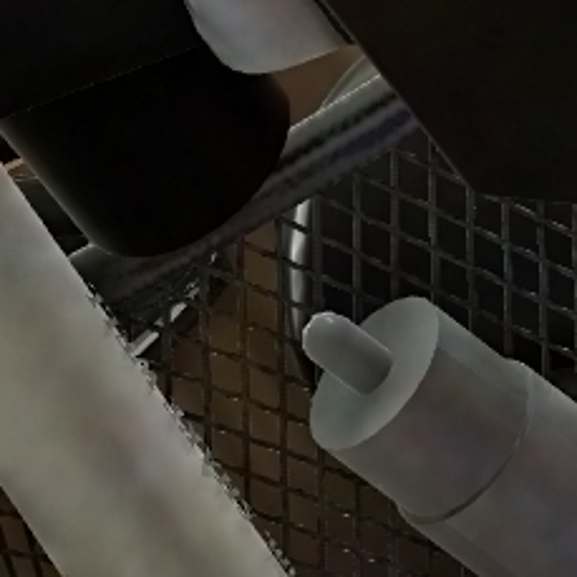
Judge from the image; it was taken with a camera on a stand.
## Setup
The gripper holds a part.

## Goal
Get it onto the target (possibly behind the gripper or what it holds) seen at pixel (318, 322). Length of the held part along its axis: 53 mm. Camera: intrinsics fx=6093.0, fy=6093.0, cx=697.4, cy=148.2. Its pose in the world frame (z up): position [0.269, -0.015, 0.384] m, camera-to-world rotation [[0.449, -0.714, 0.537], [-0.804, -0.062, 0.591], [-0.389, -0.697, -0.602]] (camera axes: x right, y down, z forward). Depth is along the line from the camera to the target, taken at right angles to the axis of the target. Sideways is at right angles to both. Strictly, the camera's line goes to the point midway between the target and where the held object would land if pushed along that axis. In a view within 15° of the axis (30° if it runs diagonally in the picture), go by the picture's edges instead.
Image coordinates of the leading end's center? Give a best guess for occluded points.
x=185, y=161
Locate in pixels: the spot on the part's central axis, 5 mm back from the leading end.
x=150, y=119
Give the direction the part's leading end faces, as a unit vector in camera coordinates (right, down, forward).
[0.47, 0.62, 0.63]
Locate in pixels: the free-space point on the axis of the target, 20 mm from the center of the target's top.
x=206, y=143
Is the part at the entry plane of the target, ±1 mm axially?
no
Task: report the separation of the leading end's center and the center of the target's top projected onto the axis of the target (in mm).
23.5
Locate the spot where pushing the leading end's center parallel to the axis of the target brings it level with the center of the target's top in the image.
x=319, y=373
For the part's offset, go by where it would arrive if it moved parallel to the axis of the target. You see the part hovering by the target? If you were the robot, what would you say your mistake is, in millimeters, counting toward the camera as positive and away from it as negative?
+5.6 mm
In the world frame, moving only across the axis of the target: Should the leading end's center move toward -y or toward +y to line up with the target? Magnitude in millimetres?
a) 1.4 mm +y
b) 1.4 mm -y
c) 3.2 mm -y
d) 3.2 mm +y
d
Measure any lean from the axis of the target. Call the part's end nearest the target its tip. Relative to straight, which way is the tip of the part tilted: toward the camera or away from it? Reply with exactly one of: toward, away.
away
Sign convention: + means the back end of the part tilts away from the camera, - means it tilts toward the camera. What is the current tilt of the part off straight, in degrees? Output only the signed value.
-1.5
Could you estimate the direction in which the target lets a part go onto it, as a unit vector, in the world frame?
[0.00, 0.00, -1.00]
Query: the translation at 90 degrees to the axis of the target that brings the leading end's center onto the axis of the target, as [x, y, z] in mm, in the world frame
[5.0, 3.2, 0.0]
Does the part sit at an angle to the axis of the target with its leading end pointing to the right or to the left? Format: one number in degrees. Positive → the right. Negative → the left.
6.5
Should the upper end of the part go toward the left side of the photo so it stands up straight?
No
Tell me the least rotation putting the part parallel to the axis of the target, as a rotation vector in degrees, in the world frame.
[3, 6, 0]
